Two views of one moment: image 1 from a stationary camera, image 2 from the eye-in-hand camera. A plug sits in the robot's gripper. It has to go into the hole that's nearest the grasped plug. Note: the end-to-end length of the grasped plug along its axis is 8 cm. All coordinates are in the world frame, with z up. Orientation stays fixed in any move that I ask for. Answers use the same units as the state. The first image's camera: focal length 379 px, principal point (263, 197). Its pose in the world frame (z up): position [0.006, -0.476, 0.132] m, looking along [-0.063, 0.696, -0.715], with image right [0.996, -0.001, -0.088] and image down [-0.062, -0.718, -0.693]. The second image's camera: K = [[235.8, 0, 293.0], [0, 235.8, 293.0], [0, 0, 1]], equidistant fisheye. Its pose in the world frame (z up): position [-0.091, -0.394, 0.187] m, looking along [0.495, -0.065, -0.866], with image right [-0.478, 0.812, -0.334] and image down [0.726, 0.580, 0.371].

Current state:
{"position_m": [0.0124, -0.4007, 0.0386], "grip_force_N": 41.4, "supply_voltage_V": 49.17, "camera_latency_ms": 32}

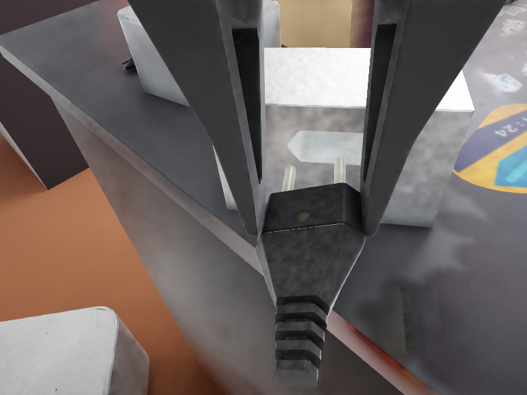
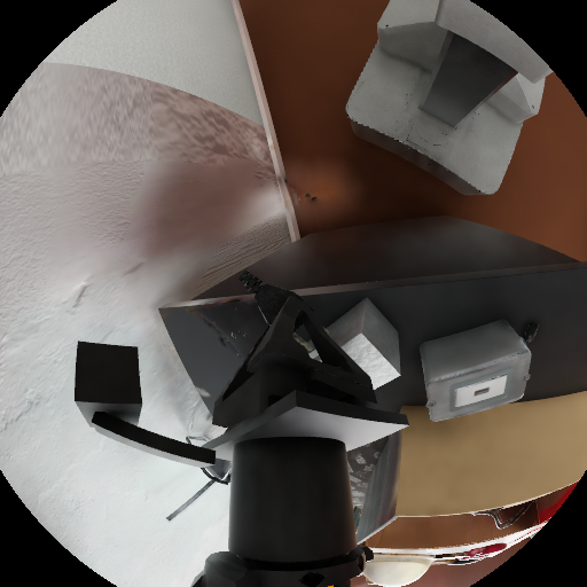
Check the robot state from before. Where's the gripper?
[0.0124, -0.4007, 0.0386]

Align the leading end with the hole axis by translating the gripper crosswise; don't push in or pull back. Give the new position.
[0.0188, -0.4020, 0.0431]
